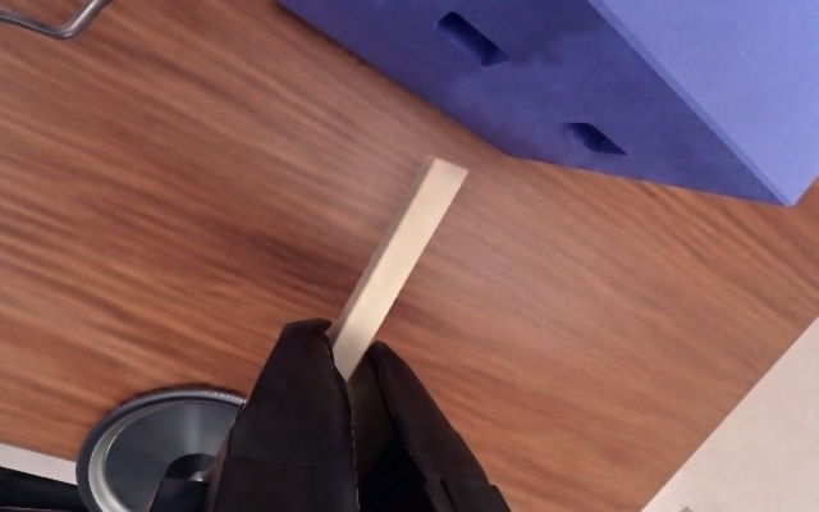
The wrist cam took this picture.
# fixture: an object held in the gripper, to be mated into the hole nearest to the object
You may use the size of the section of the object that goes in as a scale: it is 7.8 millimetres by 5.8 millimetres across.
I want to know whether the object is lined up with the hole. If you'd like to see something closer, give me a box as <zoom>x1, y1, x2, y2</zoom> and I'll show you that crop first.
<zoom>310, 0, 720, 410</zoom>
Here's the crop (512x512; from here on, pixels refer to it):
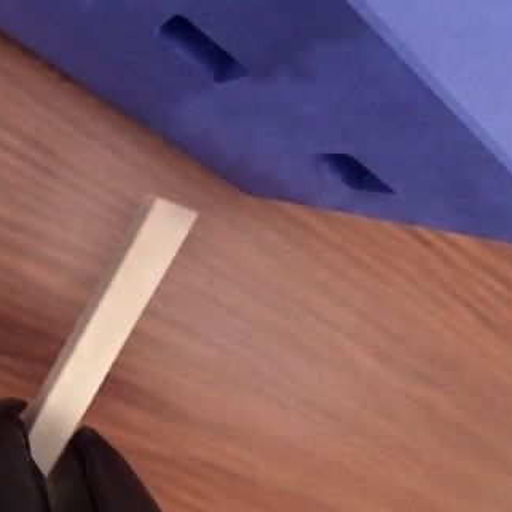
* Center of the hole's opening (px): [200, 52]
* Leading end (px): [175, 199]
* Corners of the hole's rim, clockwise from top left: [152, 33], [178, 12], [253, 73], [217, 84]
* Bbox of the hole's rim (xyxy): [152, 12, 253, 84]
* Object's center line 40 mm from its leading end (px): [63, 407]
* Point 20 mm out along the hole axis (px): [131, 185]
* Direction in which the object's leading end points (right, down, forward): [0.47, -0.86, -0.17]
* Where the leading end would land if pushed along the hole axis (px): [235, 89]
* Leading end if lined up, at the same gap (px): [136, 174]
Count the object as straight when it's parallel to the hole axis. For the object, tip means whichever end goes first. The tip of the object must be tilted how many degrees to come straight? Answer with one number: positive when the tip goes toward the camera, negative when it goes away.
+2°
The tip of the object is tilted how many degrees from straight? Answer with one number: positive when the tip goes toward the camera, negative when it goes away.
-2°
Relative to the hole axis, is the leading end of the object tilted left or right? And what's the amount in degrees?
0 degrees
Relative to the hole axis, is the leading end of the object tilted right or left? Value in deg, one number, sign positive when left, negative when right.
0
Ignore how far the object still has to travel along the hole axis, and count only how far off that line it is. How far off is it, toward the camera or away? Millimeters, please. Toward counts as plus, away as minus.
-5 mm
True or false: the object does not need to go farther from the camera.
True
